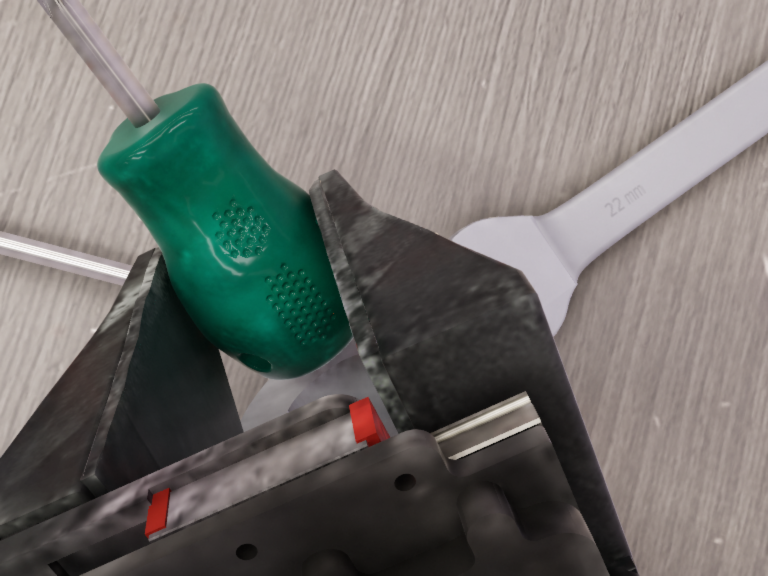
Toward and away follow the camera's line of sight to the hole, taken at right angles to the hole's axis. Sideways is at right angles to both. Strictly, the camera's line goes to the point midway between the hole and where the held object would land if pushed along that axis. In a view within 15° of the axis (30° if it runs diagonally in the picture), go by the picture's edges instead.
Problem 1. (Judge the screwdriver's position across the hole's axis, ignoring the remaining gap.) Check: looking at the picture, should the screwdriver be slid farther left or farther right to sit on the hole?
Farther left

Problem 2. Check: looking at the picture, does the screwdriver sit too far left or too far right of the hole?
Too far right

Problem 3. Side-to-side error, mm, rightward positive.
2.1 mm

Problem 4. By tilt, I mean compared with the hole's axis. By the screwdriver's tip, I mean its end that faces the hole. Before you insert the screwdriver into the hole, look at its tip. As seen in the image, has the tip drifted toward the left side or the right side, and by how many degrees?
The right side, 3 degrees

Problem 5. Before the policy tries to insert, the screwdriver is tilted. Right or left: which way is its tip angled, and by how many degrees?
Right, 3 degrees

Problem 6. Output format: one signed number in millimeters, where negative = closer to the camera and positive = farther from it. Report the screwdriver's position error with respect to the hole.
3.5

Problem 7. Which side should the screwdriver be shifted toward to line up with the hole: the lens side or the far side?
the lens side

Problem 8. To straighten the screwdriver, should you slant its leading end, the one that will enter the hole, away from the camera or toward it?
away
